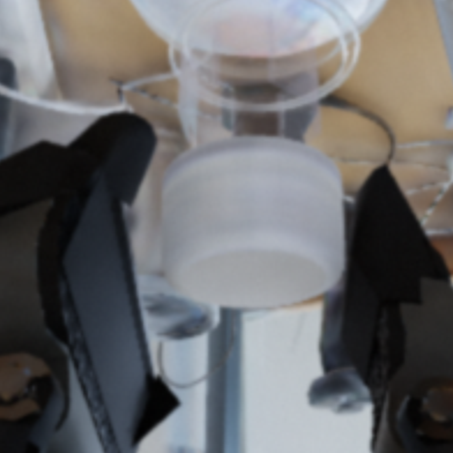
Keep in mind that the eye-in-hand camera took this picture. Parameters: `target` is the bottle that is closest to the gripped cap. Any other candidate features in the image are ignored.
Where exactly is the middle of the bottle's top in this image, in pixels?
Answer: [250, 122]

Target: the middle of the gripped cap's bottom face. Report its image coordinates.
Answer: [252, 183]

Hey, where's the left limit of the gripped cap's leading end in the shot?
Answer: [162, 184]

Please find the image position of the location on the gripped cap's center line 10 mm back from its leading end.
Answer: [252, 237]

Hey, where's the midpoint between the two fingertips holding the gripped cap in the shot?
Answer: [252, 206]

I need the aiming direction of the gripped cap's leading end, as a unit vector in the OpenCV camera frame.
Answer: [-0.03, -0.87, 0.49]

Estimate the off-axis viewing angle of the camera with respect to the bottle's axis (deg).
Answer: 55

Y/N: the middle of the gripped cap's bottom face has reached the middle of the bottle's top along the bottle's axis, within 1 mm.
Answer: No

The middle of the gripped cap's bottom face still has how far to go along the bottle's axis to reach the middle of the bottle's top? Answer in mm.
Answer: 7.4 mm

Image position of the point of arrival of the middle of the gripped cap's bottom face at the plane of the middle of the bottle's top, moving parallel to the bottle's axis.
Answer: [251, 146]

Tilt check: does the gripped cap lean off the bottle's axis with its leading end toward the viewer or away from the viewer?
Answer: Toward

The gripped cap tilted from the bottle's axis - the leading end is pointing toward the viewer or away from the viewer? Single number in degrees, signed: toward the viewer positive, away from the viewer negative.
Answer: 2

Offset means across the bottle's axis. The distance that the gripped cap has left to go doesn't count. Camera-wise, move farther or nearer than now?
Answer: Nearer

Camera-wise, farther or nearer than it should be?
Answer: Farther
